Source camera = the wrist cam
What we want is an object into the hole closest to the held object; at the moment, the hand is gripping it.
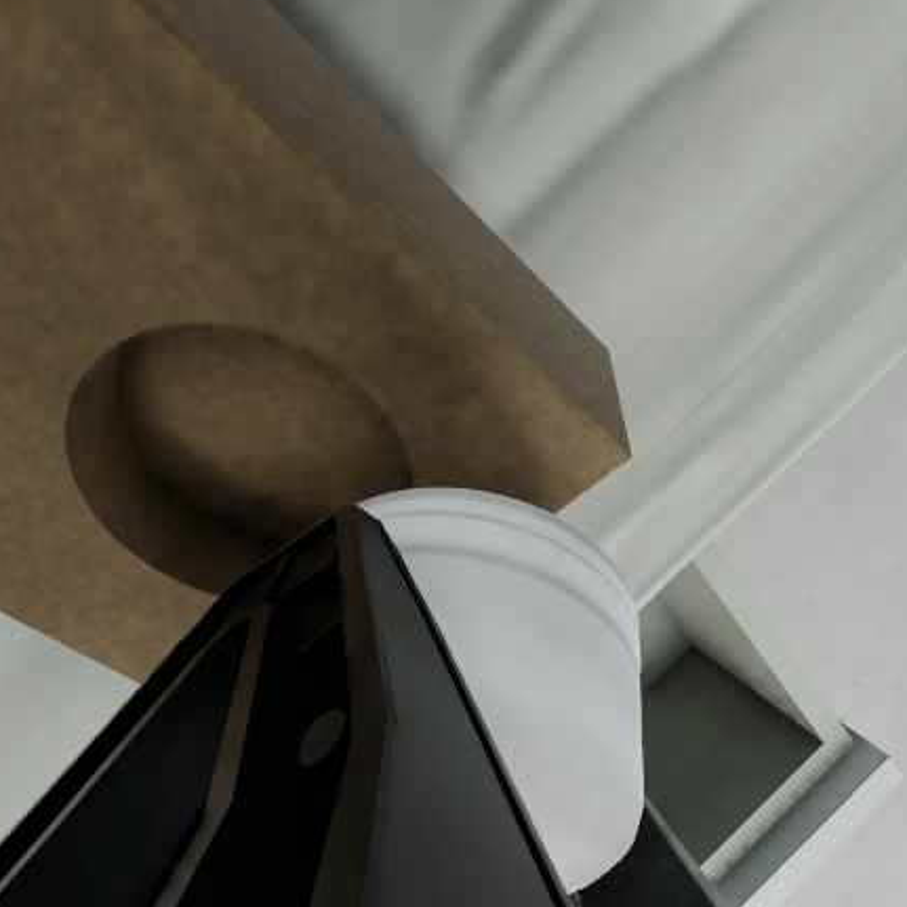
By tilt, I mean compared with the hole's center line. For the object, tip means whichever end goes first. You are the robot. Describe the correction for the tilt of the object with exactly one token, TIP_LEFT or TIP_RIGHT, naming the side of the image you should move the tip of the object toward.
TIP_LEFT
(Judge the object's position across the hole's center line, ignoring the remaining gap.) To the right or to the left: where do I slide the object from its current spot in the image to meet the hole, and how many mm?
To the left, 24.5 mm
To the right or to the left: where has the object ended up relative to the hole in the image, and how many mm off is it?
To the right, 24.5 mm
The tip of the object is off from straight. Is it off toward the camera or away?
toward
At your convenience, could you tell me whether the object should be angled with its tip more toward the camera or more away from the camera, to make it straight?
Away
